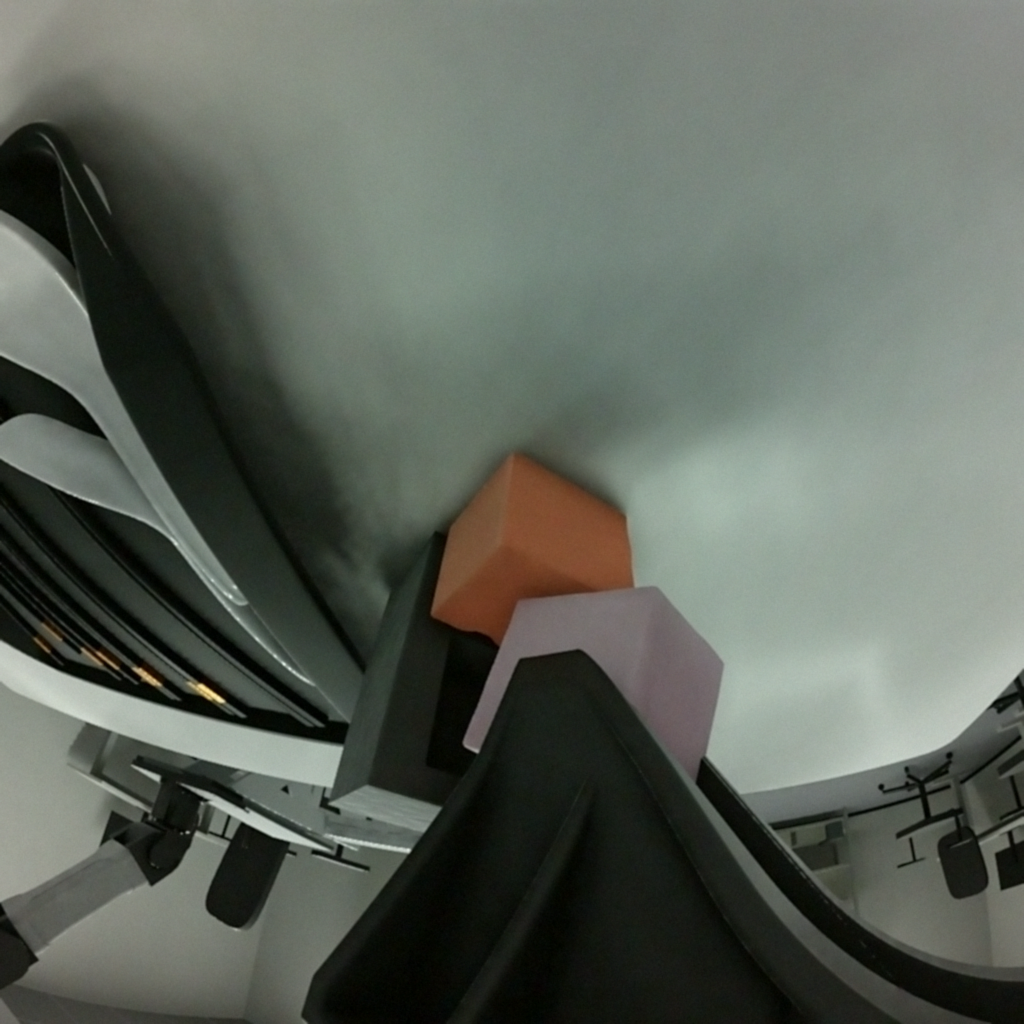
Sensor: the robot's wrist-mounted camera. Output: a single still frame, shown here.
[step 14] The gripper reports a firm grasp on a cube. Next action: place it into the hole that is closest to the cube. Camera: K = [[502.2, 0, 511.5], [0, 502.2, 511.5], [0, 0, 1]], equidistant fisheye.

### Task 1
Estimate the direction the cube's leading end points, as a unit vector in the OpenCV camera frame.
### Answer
[-0.69, 0.18, 0.70]

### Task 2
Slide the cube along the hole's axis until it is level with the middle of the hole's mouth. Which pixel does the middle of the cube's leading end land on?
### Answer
(507, 720)

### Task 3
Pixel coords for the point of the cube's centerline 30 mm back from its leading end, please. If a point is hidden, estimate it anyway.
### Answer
(659, 709)

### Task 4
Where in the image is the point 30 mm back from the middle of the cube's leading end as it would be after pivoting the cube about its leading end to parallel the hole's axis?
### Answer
(632, 645)

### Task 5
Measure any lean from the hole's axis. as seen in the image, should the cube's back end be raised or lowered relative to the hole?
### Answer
it should be raised.

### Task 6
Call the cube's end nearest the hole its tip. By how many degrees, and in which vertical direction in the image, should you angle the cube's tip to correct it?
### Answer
26° down

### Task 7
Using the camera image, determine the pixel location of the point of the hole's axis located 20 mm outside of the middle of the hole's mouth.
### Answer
(554, 691)

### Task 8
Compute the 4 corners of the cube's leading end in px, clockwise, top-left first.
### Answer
(516, 598), (602, 665), (563, 790), (459, 744)

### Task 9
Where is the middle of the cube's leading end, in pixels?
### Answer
(541, 701)

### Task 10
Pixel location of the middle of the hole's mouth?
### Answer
(506, 718)

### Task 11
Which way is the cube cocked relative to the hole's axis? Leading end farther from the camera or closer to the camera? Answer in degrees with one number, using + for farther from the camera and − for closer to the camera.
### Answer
-1

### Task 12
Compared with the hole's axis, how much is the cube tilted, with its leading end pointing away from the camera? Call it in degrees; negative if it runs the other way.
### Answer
-1

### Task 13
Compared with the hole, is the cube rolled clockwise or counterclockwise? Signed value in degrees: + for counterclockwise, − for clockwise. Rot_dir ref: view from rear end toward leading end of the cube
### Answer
-3

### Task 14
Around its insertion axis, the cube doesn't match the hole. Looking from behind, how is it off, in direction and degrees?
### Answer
Clockwise by 3°

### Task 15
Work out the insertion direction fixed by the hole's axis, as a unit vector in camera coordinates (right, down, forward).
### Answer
[-0.52, 0.59, 0.62]
